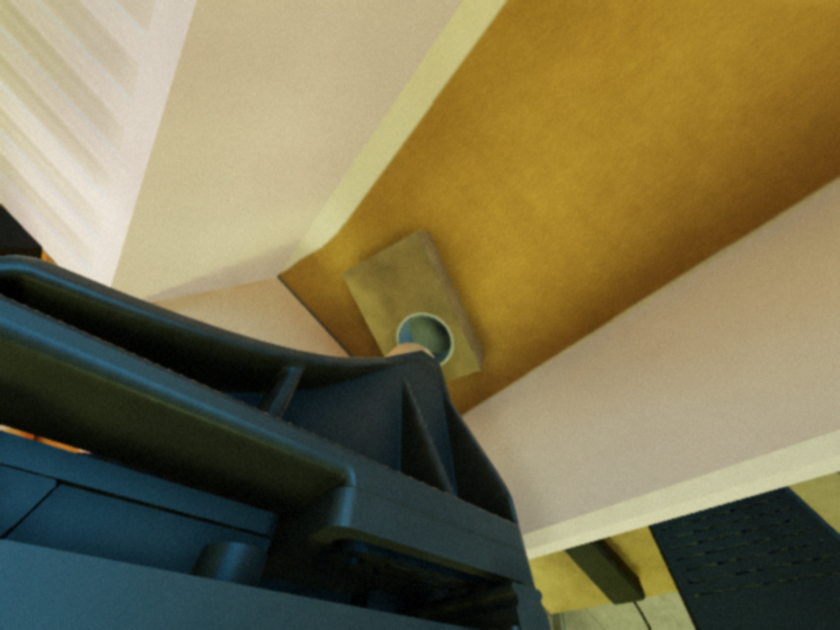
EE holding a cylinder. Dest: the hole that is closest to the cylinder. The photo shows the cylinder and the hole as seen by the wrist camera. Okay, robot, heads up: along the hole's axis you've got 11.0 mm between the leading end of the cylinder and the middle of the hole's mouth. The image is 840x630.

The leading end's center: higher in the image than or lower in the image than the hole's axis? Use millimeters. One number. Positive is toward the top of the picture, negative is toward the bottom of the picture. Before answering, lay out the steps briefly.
Leading end at (412, 367), hole at (424, 341)
Gap along the axis ≈ 11.0 mm
Pushed straight in, it lands at (418, 358)
Its miss has a component of 18.0 px toward the bottom of the picture
Scale that way ≈ 1.63 px/mm
Offset = 18.0 / 1.63 = 11.0 mm
=> -11.0

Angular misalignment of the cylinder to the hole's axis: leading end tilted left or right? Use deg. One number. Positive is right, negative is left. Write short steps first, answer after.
Leading end at (412, 367)
10 mm back along its center line: (405, 376)
If it were straight, that would be at (405, 376)
The difference has a component of 0.0 px left
At about 1.9 px/mm, that's 0.0 / 1.9 = 0.0 mm
Its rear end leans asin(0.0 / 10) = 0° that way
=> 0
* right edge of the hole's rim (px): (450, 344)
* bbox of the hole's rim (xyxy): [398, 315, 450, 366]
